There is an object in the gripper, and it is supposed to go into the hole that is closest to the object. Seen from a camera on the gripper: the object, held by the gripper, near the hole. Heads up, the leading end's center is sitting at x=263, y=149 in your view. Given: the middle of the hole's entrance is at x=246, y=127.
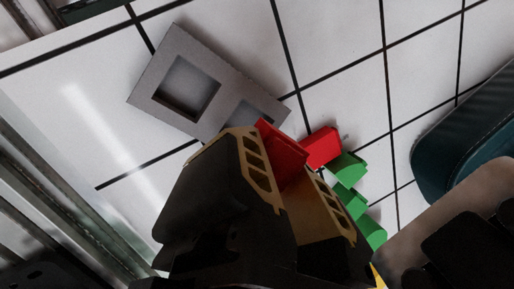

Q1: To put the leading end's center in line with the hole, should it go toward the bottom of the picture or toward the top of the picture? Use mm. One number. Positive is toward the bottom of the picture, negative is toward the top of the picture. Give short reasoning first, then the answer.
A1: Leading end at x=263, y=149, hole at x=246, y=127
Gap along the axis ≈ 54.4 mm
Pushed straight in, it lands at x=241, y=122
Its miss has a component of 5.5 px toward the top of the picture
Scale that way ≈ 1.13 px/mm
Offset = 5.5 / 1.13 = 4.9 mm
Answer: +4.9

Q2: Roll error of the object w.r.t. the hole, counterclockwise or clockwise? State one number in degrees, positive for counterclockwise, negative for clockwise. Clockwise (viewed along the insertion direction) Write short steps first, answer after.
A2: Across its leading end, its midline runs from x=249, y=168 to x=279, y=129
Matched to the hole, that would run from x=249, y=168 to x=278, y=129
So it's rolled about 1° clockwise
Answer: -1

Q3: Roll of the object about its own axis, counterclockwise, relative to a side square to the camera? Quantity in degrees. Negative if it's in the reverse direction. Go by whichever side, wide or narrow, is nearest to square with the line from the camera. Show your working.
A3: Across its leading end, its midline runs from x=249, y=168 to x=279, y=129
Square to the camera, that would run from x=244, y=164 to x=283, y=134
So it's rolled about 19° counterclockwise
Answer: +19

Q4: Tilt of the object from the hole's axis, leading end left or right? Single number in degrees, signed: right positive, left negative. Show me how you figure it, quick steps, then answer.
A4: Leading end at x=263, y=149
20 mm back along its center line: x=275, y=164
If it were straight, that would be at x=276, y=163
The difference has a component of 0.5 px left
At about 1.67 px/mm, that's 0.5 / 1.67 = 0.3 mm
Its rear end leans asin(0.3 / 20) = 1° that way, so its leading end points right
Answer: +1
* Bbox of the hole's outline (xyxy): [216, 97, 275, 154]
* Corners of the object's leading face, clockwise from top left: x=260, y=116, x=296, y=141, x=267, y=178, x=229, y=158
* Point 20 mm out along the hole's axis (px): x=254, y=136
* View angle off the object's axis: 33°
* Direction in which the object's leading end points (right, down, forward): [-0.30, -0.41, 0.86]
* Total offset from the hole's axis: 6.5 mm
